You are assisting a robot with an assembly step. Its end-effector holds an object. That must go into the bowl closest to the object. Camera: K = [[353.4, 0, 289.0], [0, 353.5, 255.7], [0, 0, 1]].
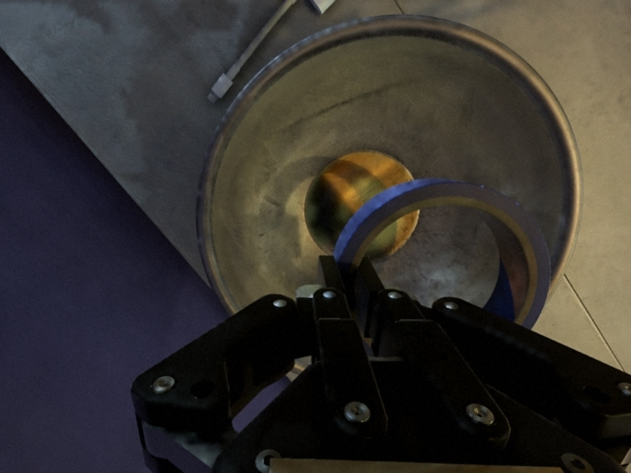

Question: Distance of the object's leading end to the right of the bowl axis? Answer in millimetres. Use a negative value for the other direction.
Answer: 20.3
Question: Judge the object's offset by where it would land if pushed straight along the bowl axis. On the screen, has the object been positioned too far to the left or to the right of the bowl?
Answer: It has been positioned too far to the right.
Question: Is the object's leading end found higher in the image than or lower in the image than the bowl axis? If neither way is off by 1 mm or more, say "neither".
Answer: lower
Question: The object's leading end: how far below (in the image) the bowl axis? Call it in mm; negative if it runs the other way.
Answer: 19.4
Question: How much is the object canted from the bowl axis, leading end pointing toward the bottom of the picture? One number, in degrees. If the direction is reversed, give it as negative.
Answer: 0
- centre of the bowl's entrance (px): (382, 231)
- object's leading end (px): (422, 272)
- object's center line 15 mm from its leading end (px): (432, 282)
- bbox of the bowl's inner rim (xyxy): [205, 27, 573, 383]
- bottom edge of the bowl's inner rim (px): (370, 385)
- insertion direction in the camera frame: [0.06, -0.28, 0.96]
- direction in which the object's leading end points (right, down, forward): [0.05, -0.28, 0.96]
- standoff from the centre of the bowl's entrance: 8.7 mm
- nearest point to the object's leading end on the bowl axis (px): (385, 234)
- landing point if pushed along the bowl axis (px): (417, 267)
